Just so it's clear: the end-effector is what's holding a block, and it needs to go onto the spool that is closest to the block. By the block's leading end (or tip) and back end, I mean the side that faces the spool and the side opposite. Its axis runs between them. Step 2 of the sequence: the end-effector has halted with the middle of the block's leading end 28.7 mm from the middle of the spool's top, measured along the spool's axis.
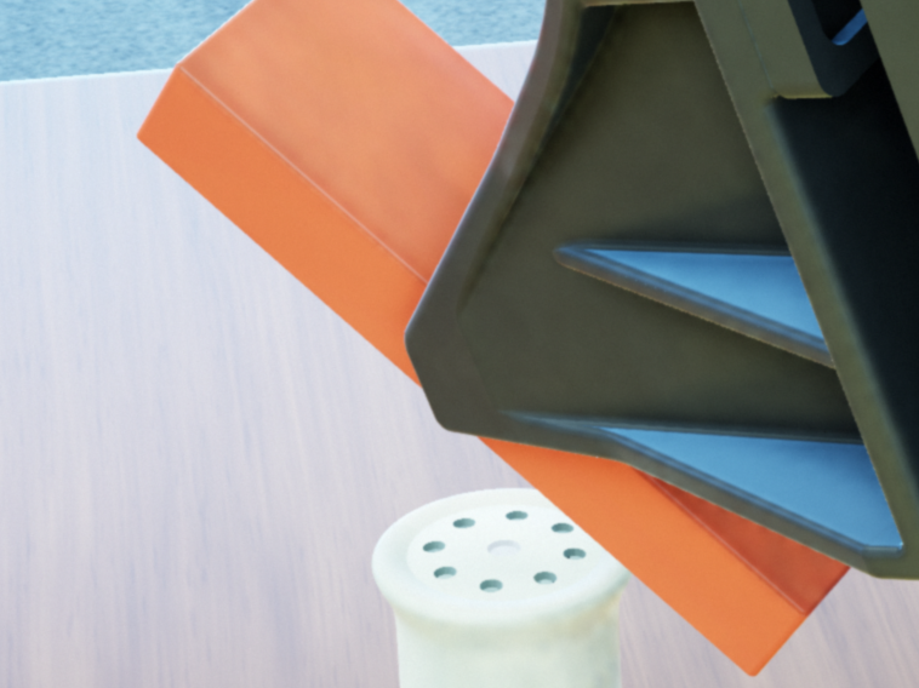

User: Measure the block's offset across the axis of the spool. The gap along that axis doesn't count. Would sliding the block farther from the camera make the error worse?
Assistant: No
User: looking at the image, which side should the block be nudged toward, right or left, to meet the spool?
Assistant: left
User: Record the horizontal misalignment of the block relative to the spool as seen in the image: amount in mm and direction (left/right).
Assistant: 2.1 mm right
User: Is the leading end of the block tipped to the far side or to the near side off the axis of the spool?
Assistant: far side
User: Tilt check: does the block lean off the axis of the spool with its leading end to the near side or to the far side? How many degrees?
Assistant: 28.8° to the far side
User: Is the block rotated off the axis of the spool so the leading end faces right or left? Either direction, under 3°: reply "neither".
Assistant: left
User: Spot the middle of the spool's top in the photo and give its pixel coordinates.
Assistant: (503, 548)
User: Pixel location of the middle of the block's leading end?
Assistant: (512, 336)
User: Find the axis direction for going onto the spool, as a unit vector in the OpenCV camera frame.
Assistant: [0.03, 0.90, 0.44]
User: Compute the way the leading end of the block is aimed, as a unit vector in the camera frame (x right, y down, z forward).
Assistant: [-0.40, 0.54, 0.74]
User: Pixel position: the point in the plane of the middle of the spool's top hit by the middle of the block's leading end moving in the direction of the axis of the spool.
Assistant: (523, 568)
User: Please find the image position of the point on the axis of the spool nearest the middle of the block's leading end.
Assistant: (492, 317)
